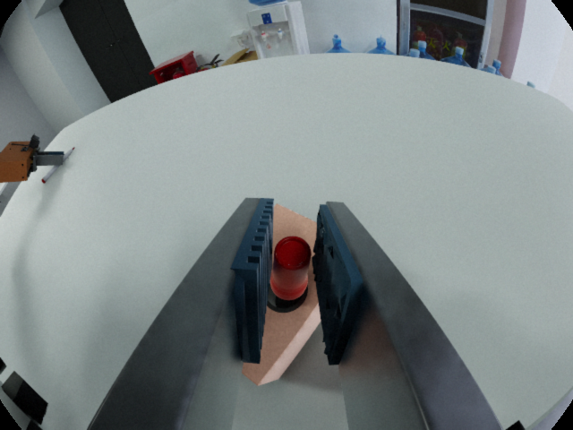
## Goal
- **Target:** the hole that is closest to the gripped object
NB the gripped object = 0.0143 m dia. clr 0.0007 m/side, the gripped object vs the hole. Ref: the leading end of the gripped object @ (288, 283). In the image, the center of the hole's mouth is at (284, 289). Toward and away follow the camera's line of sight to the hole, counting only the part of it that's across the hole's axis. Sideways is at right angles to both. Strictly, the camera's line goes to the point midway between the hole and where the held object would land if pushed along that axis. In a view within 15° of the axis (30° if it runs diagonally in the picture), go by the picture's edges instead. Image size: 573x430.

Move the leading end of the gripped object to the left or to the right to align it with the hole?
Left
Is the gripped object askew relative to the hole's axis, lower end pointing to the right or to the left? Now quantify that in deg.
9° left
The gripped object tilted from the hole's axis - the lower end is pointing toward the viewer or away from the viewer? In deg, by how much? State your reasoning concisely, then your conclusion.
Lower end at (288, 283)
30 mm back along its center line: (292, 254)
If it were straight, that would be at (269, 250)
The difference has a component of 14.8 px toward the viewer
At about 3.15 px/mm, that's 14.8 / 3.15 = 4.7 mm
Its top leans asin(4.7 / 30) = 9° that way, so its lower end points away from the viewer
Final answer: 9° away
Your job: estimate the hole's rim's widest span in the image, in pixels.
38
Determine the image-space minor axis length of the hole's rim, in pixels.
36
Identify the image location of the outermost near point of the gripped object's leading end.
(297, 298)
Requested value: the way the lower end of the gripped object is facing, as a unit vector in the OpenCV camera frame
[-0.03, 0.52, 0.85]
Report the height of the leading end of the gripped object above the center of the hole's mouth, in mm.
2.7
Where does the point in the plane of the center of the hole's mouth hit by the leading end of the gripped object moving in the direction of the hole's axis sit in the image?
(289, 285)
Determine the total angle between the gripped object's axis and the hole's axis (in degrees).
13
